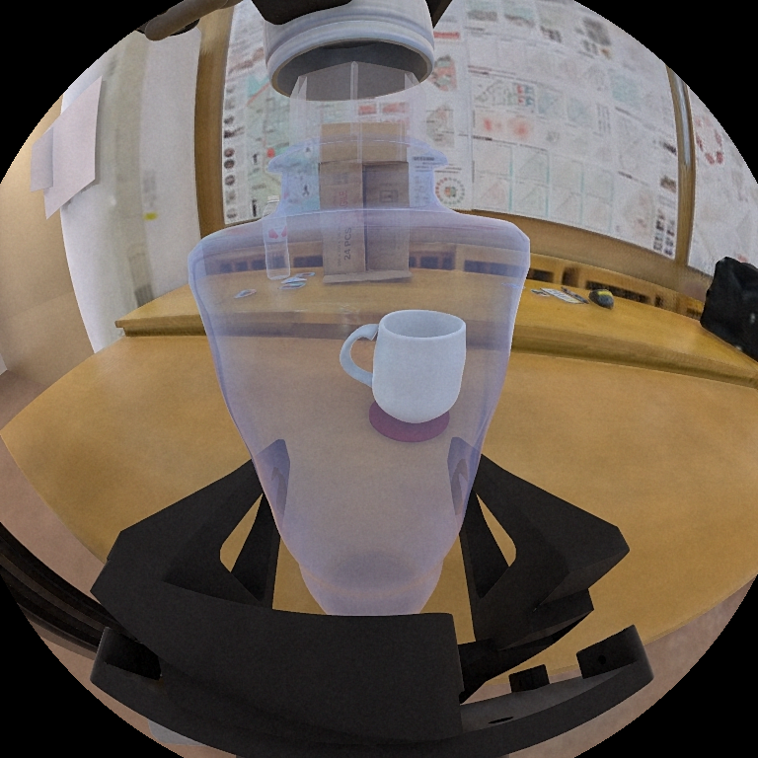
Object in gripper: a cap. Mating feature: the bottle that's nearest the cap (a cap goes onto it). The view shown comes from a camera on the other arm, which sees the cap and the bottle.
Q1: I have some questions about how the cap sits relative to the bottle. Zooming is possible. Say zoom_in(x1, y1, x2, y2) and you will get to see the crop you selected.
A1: zoom_in(200, 0, 480, 280)
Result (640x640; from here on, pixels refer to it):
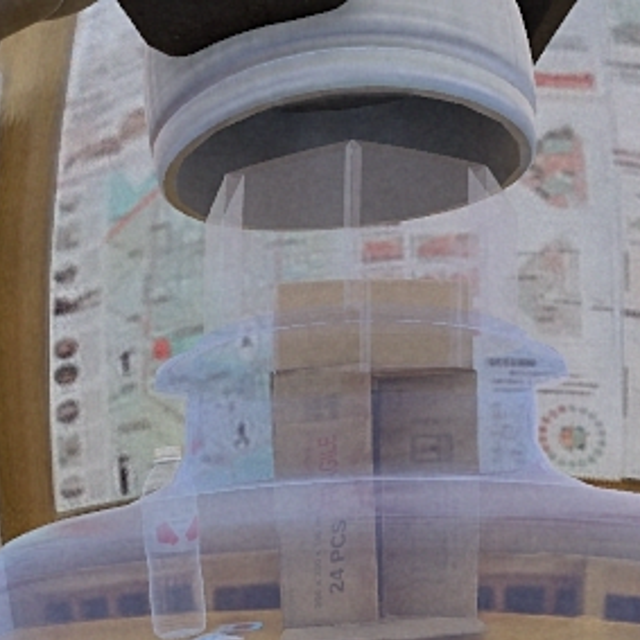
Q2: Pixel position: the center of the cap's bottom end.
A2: (347, 171)
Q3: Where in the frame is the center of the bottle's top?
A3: (360, 207)
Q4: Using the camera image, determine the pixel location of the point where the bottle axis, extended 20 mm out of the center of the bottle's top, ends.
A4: (362, 54)
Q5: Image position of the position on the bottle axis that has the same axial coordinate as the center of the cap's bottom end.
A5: (360, 185)
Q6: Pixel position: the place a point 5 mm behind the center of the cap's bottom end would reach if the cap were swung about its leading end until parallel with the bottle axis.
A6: (348, 129)
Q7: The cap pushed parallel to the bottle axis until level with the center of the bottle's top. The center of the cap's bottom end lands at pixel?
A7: (347, 194)
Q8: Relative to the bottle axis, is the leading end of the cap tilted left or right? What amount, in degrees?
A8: 5° right
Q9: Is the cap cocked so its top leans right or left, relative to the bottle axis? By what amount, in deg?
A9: 5° left
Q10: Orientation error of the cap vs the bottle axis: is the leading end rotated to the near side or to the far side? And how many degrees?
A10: 1° to the far side
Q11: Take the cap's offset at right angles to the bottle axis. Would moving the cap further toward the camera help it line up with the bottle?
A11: No
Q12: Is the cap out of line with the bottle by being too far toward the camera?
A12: Yes
